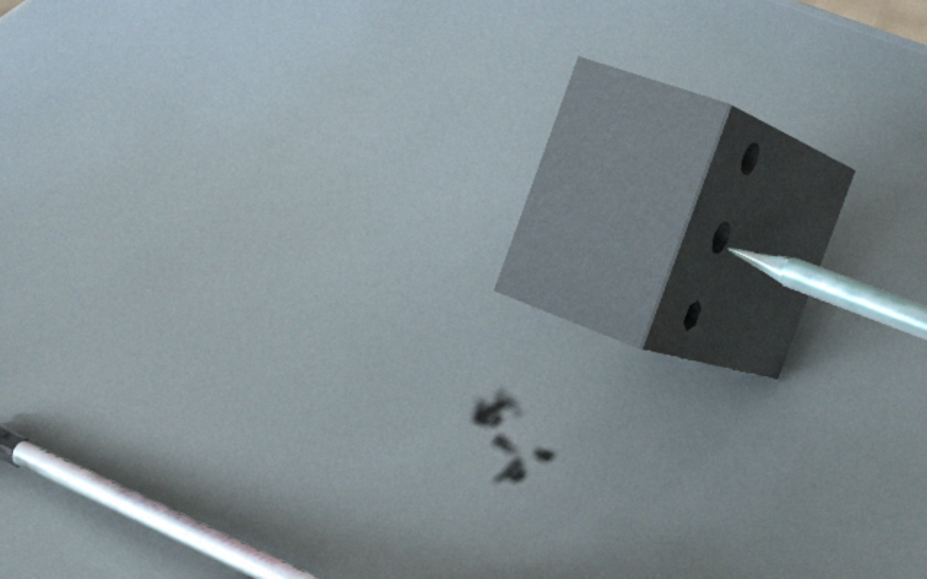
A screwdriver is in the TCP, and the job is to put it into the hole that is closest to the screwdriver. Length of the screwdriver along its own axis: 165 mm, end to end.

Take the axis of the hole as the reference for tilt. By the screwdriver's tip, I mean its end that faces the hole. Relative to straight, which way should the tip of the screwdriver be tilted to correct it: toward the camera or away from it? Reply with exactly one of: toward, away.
toward

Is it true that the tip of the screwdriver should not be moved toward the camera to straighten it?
No

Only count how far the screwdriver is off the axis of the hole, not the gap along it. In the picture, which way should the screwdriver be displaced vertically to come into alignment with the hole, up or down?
Up

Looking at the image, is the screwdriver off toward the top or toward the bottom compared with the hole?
It's off toward the bottom of the image.
